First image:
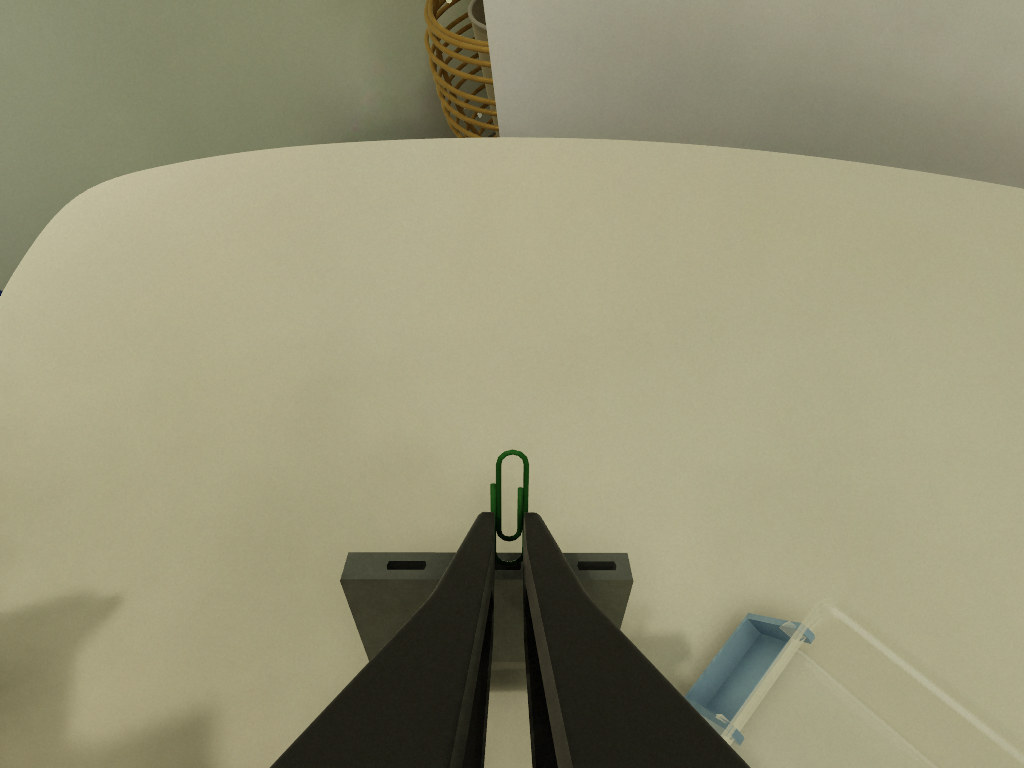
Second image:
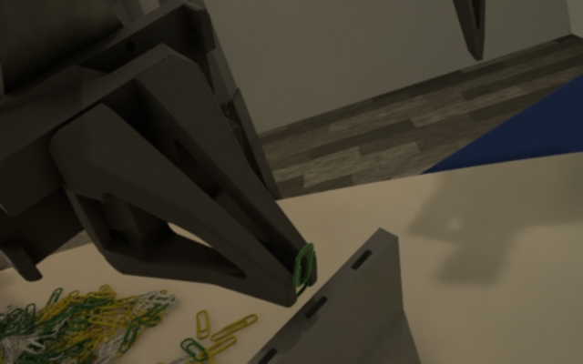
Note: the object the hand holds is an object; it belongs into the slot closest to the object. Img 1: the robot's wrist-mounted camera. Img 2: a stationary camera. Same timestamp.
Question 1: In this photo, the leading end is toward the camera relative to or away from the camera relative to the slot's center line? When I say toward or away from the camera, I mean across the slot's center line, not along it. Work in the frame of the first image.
Toward
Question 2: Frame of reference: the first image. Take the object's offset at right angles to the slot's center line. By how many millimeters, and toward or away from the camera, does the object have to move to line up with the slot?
3.9 mm away from the camera.
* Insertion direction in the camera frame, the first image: [-0.01, 0.79, 0.61]
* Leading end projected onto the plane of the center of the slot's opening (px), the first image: (509, 580)
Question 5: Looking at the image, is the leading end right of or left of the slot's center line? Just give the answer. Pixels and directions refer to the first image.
Right
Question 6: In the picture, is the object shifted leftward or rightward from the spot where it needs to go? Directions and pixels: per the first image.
It's shifted rightward.
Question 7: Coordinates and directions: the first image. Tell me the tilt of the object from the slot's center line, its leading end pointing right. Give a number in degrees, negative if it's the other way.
0
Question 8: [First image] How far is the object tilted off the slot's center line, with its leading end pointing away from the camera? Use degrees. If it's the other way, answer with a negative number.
-18
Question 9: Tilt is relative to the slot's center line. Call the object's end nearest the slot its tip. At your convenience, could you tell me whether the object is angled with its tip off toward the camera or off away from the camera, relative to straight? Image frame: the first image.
Toward
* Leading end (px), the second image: (300, 293)
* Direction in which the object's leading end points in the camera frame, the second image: [-0.05, 0.58, 0.81]
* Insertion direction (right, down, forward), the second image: [0.17, 0.73, 0.66]
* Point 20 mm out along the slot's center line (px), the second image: (305, 265)
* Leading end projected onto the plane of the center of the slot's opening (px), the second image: (302, 304)
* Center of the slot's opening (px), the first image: (501, 565)
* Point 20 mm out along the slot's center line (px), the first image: (501, 511)
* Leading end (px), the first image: (509, 566)
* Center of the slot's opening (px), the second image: (316, 307)
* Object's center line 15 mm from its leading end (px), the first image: (509, 509)
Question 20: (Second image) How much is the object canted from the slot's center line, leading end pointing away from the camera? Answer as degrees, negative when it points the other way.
14
